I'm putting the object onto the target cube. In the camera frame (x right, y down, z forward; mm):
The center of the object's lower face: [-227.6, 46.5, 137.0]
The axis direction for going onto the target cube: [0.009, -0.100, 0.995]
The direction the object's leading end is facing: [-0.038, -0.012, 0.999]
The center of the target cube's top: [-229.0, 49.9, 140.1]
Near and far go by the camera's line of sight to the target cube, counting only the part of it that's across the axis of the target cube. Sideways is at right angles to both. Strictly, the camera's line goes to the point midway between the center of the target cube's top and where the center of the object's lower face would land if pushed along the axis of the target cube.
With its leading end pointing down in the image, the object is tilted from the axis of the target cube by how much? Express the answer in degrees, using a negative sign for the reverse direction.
4
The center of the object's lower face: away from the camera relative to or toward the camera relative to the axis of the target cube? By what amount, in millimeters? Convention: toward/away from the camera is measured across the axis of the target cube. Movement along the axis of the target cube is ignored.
2 mm toward
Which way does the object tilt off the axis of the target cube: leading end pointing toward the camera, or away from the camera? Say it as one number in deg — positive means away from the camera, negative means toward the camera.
4
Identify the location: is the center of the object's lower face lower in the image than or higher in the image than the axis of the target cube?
Higher
